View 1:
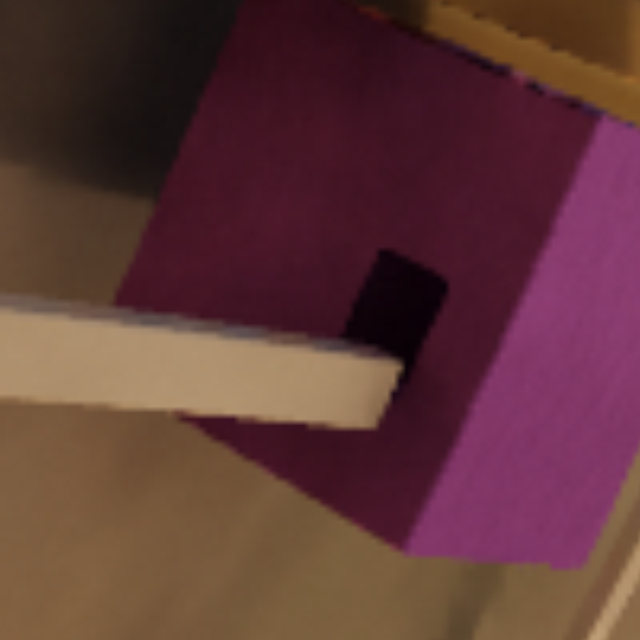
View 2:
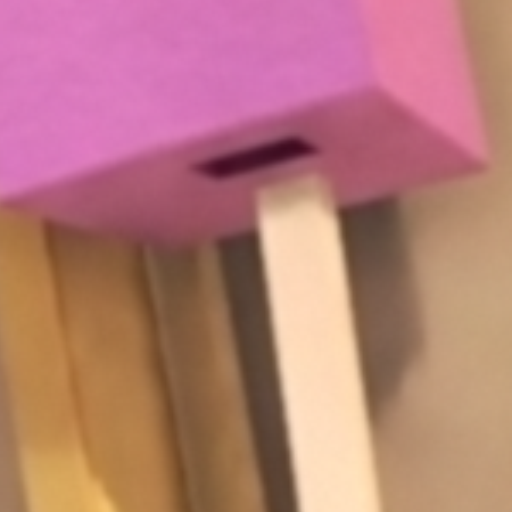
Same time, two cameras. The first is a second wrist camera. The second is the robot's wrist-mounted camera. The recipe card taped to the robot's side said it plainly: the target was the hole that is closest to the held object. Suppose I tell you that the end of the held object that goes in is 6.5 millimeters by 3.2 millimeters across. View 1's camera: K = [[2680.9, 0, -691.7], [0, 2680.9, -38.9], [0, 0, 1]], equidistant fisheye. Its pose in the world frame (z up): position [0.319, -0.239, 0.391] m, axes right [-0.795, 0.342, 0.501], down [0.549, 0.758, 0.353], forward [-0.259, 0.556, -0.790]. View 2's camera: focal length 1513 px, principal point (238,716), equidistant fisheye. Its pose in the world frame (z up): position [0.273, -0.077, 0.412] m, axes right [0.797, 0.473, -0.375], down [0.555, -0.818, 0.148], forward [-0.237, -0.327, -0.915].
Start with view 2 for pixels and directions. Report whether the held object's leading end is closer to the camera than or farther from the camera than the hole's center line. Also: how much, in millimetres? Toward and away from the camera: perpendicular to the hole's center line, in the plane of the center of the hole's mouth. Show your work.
View 2: leading end at (292,185), hole at (254,158)
View 1: leading end at (373,387), hole at (388,325)
Let g be the gap along the axis, d the offset away from view 2's camera, and s the offset to the right in view 2
s ≈ 2.8 mm
In view 2 it looks 2.8 mm out along the axis: 0.96 g + 0.27 d = 2.8
In view 1 it looks 0.0 mm out along the axis: 0.49 g + 0.72 d + 0.48 s = 0.0
Solving: g = 4.3 mm, d = -4.8 mm
Answer: 4.8 mm closer
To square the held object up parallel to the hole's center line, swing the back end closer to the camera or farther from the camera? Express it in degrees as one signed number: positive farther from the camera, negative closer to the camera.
5
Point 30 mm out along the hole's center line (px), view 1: (186,279)
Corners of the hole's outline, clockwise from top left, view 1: (380,244), (452,281), (395,406), (326,367)
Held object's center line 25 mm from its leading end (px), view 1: (221,381)
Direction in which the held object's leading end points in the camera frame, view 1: [0.75, 0.15, 0.65]
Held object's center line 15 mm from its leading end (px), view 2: (323,350)
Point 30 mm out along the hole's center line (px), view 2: (312,485)
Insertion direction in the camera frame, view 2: [-0.17, -0.98, -0.09]
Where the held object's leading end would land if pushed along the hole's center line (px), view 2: (283,139)
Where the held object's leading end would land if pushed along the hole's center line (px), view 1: (399,392)
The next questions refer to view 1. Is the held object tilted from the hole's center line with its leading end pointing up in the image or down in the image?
Up
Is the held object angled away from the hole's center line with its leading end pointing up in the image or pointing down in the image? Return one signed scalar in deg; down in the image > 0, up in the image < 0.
-3
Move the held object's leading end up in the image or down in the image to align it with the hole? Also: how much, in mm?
5.0 mm up
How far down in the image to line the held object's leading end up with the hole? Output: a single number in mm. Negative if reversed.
-5.0
